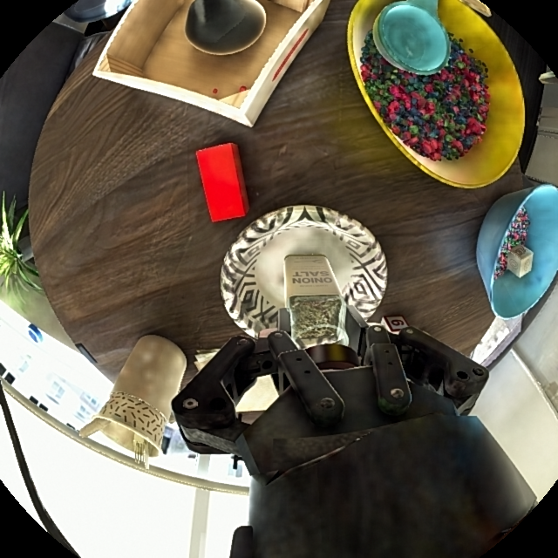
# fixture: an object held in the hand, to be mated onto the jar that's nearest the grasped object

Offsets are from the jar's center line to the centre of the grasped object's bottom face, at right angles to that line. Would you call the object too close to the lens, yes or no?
No
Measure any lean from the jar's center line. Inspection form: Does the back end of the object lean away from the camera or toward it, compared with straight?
The back end leans 4.1° away from the camera.
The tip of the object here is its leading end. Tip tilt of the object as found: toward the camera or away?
As found, the tip is tilted 4.1° toward the camera.
